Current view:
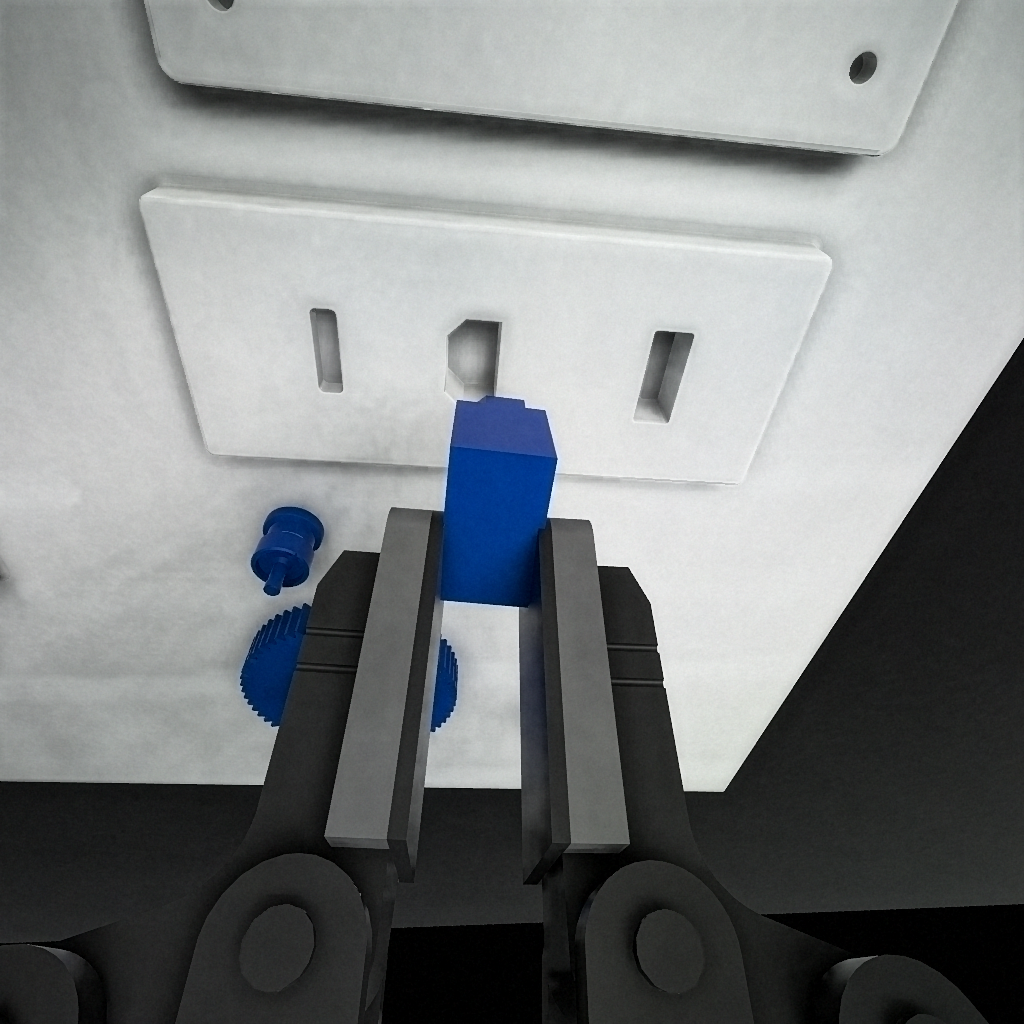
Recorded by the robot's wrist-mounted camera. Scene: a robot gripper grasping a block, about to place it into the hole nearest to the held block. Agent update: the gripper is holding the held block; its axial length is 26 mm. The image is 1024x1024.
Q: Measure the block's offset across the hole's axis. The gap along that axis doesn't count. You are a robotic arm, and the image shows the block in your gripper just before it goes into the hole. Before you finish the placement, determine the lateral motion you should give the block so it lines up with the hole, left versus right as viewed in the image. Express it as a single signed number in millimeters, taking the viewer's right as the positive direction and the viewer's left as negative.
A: -4 mm
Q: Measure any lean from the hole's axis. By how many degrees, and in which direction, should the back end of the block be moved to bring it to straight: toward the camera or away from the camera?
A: 11°, away from the camera
